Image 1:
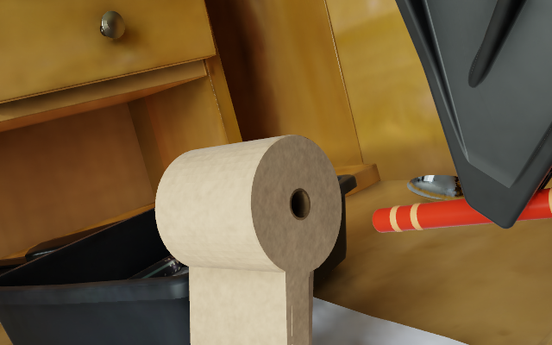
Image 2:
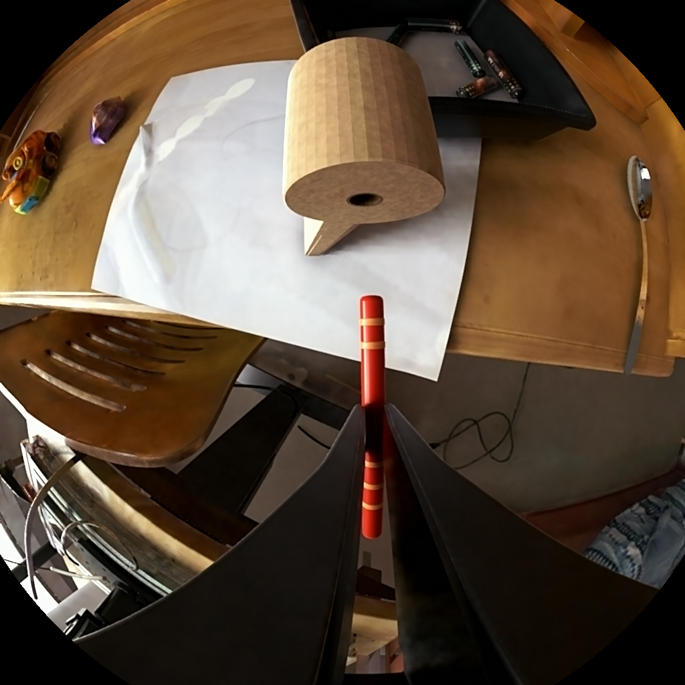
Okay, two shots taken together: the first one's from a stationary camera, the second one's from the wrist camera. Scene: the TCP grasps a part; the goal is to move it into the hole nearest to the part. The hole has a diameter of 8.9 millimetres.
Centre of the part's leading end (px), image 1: [377, 220]
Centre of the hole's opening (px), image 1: [300, 204]
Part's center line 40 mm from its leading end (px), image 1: [509, 207]
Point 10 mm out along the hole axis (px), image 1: [323, 203]
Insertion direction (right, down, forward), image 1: [-0.73, 0.07, 0.68]
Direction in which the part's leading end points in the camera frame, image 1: [-0.71, 0.14, 0.69]
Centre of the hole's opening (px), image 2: [364, 200]
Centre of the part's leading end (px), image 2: [371, 296]
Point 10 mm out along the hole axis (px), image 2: [366, 232]
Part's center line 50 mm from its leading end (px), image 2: [373, 454]
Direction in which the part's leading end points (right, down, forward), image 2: [-0.03, -1.00, -0.04]
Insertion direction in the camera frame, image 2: [-0.04, -0.99, -0.11]
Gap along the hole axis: 28.0 mm
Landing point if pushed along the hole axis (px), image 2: [367, 207]
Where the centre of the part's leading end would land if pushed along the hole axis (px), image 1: [306, 222]
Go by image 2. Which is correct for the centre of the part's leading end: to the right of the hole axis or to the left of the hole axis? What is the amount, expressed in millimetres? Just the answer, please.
Right, 0.6 mm
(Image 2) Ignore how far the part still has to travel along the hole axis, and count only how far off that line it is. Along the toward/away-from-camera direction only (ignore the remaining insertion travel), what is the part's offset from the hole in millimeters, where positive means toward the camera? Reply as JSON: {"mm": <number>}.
{"mm": -6.5}
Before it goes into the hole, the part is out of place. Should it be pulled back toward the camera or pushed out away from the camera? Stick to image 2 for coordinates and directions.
Pulled back
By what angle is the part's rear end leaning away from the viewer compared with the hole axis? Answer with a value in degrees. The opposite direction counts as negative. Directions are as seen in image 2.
-4
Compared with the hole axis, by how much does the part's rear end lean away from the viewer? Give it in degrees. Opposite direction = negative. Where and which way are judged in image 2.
-4
